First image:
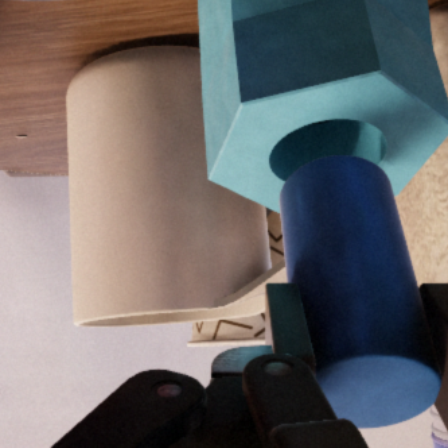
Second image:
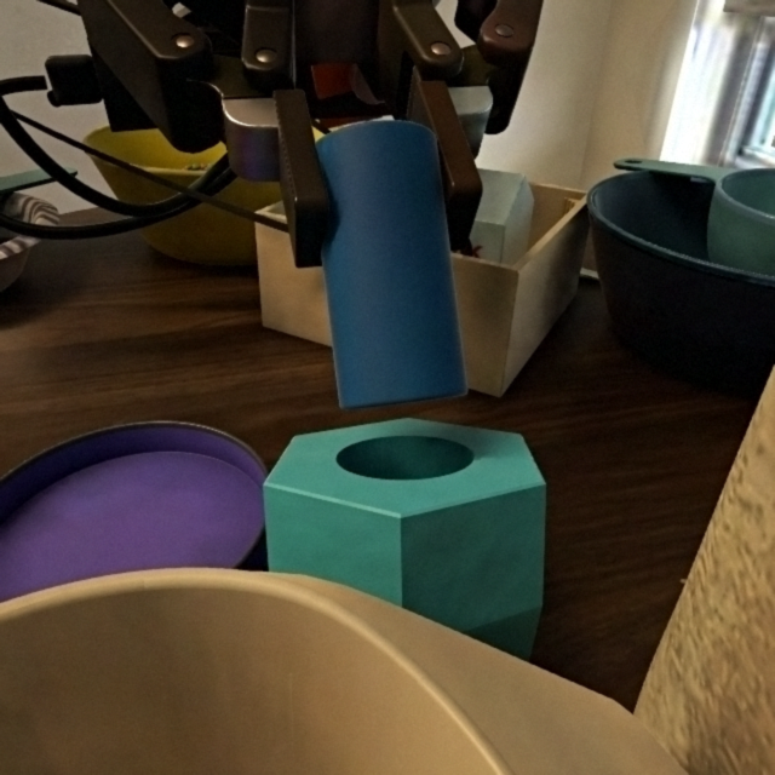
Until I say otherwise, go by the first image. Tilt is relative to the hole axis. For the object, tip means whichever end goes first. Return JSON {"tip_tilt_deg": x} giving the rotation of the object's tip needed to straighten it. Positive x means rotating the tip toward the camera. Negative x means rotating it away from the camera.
{"tip_tilt_deg": 14}

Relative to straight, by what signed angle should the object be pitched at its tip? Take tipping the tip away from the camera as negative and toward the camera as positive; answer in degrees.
+14°
